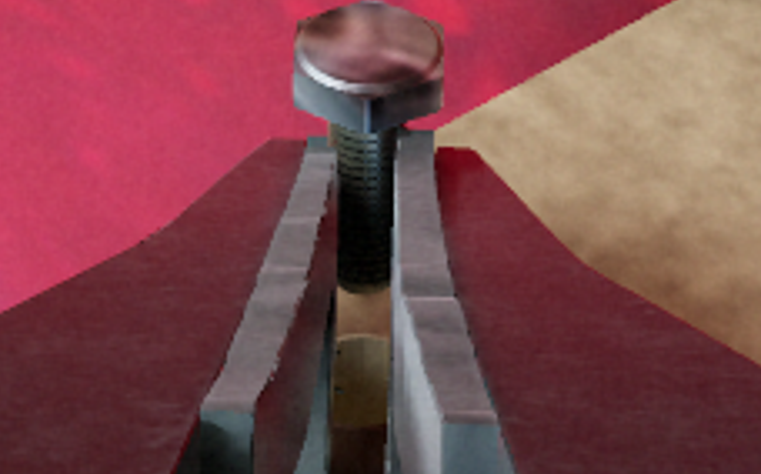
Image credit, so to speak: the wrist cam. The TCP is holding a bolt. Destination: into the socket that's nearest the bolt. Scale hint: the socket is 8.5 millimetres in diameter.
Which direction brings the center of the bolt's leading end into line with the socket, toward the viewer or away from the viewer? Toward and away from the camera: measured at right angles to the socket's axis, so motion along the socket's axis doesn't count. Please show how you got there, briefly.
Leading end at [363, 274], socket at [362, 381]
Gap along the axis ≈ 8.4 mm
Pushed straight in, it lands at [363, 355]
Its miss has a component of 26.3 px away from the viewer
Scale that way ≈ 10.4 px/mm
Offset = 26.3 / 10.4 = 2.5 mm
Final answer: toward
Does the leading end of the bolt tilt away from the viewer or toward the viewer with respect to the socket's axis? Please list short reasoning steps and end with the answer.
Leading end at [363, 274]
20 mm back along its center line: [369, 46]
If it were straight, that would be at [365, 61]
The difference has a component of 15.6 px away from the viewer
At about 10.16 px/mm, that's 15.6 / 10.16 = 1.5 mm
Its back end leans asin(1.5 / 20) = 4° that way, so its leading end points toward the viewer
Final answer: toward
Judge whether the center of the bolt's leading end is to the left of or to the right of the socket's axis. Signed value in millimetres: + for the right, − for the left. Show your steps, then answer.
Leading end at [363, 274], socket at [362, 381]
Gap along the axis ≈ 8.4 mm
Pushed straight in, it lands at [363, 355]
Its miss has a component of 0.6 px to the right
Scale that way ≈ 13.9 px/mm
Offset = 0.6 / 13.9 = 0.0 mm
Final answer: 0.0
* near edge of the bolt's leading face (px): [363, 300]
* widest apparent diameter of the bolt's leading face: 74 px
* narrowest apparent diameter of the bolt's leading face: 50 px
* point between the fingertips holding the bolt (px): [366, 211]
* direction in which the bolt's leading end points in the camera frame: [0.02, 0.78, 0.63]
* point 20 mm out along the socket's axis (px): [363, 181]
